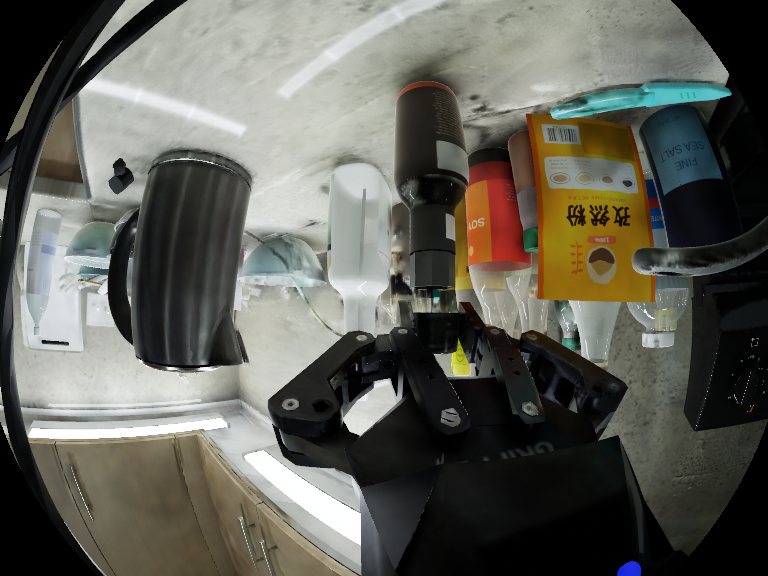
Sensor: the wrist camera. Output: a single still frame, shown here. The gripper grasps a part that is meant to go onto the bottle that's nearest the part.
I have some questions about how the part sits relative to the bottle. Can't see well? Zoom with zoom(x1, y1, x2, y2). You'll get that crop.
zoom(360, 260, 470, 370)
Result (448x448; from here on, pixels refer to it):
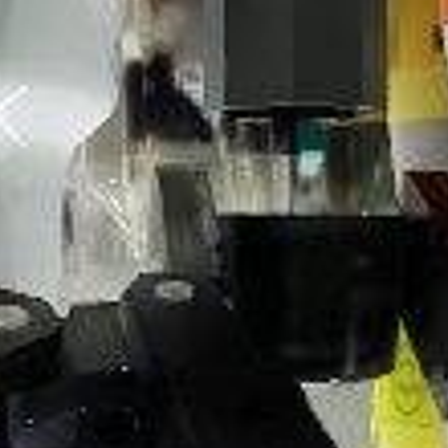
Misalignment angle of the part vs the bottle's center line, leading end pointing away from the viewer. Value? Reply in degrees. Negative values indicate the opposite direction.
-1.1
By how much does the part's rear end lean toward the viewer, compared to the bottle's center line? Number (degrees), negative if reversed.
-1.1
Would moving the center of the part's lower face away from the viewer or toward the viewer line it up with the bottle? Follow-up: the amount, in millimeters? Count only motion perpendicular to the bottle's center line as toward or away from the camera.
Can't tell exactly from this view: probably between 12 mm toward and 16 mm away. A closer look or another angle would help.
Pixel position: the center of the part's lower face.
(295, 213)
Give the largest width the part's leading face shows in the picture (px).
215 px
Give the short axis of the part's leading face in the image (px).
4 px
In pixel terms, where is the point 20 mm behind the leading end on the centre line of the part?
(292, 343)
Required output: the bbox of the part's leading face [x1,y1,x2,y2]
[187, 211, 402, 214]
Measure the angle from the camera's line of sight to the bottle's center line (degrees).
84.6°
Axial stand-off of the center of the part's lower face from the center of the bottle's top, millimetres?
15 mm
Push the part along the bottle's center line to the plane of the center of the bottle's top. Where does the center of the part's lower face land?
(295, 113)
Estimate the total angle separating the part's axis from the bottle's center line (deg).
1.2°
